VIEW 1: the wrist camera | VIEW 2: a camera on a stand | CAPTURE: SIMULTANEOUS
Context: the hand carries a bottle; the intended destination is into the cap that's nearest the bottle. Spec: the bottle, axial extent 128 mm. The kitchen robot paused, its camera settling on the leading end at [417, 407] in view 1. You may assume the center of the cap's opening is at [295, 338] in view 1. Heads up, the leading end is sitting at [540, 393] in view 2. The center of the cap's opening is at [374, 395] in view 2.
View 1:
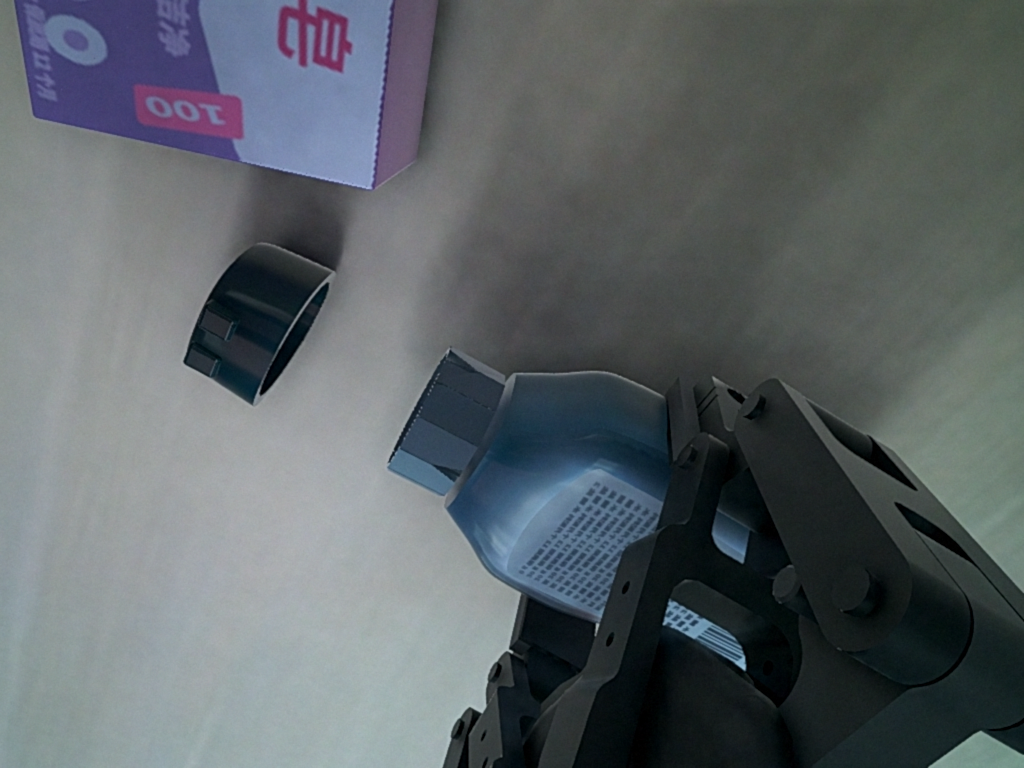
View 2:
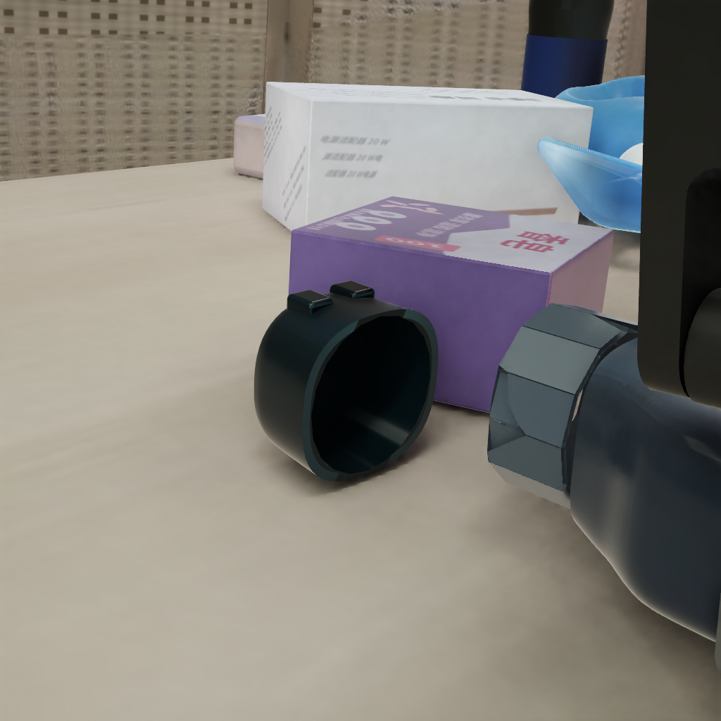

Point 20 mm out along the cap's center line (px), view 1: [363, 376]
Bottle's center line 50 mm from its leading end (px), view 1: [583, 495]
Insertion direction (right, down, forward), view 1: [-0.84, -0.50, -0.20]
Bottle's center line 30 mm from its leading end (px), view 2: [689, 444]
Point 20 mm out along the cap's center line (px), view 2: [446, 428]
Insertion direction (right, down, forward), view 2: [-0.69, -0.30, 0.65]
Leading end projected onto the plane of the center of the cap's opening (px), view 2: [403, 338]
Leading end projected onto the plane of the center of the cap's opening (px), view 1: [289, 335]
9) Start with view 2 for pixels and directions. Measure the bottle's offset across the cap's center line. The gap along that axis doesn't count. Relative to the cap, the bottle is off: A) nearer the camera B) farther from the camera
B
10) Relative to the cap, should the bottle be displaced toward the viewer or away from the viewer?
Toward the viewer
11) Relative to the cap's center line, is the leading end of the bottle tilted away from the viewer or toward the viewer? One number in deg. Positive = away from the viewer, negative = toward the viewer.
-1
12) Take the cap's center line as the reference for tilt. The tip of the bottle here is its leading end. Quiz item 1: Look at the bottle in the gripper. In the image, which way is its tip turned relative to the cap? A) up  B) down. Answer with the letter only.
B
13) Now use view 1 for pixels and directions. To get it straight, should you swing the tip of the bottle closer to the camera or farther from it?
closer
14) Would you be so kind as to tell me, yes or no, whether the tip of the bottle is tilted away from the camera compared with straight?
Yes
